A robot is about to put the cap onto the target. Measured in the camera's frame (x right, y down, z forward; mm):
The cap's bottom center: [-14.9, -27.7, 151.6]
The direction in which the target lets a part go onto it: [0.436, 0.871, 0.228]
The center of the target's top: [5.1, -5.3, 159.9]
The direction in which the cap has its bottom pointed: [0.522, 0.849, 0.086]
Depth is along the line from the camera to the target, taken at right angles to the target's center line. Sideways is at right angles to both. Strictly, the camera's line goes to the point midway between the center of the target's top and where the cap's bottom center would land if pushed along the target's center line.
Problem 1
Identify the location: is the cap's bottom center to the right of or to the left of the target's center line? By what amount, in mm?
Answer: left, 7.8 mm

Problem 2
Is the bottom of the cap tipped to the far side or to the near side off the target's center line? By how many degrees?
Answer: near side, 8°

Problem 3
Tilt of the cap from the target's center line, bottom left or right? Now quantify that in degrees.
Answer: right, 5°

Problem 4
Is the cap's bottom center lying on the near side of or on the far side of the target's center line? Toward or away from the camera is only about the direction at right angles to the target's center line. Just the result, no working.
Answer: near side
